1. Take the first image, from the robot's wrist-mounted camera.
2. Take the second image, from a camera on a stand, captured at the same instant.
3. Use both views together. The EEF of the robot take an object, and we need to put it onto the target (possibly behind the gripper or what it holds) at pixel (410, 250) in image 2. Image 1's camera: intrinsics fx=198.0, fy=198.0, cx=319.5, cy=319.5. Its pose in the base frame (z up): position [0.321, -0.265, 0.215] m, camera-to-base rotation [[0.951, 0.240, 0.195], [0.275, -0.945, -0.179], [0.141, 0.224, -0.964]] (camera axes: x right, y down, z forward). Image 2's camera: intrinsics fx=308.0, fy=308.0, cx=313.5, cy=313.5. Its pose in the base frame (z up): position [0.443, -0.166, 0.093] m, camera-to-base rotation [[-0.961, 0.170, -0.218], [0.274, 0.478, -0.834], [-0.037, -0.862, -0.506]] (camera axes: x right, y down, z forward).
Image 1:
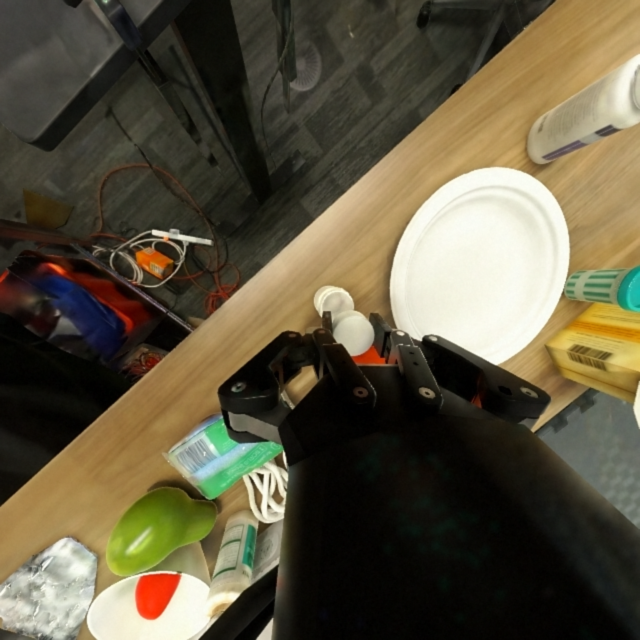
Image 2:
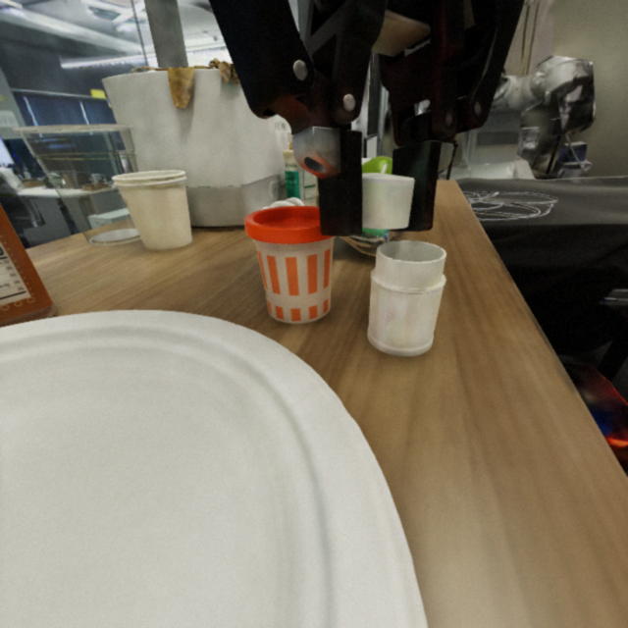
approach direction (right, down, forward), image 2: [0.04, 0.86, 0.51]
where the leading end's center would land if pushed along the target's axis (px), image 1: (346, 325)
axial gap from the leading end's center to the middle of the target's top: 9.7 mm
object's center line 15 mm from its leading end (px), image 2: (374, 188)
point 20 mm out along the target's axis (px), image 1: (343, 311)
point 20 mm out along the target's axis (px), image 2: (416, 202)
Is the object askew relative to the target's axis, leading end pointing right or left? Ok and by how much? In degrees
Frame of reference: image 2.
3° left
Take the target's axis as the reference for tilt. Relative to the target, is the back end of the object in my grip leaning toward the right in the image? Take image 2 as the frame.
Yes
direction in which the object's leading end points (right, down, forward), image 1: [-0.02, -0.28, 0.96]
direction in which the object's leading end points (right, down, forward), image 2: [-0.04, 0.91, 0.41]
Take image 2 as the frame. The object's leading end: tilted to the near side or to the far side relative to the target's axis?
near side
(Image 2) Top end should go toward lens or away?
toward
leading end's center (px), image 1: (349, 328)
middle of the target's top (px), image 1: (337, 307)
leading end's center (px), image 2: (371, 223)
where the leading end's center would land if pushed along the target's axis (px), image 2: (369, 244)
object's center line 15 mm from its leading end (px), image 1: (352, 334)
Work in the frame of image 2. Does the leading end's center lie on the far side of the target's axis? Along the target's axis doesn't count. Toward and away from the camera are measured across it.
yes
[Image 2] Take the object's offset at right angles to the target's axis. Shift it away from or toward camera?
Toward
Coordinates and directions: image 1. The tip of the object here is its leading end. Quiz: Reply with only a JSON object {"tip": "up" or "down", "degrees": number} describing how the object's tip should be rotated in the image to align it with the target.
{"tip": "down", "degrees": 3}
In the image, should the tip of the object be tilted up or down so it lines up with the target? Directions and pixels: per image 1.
down
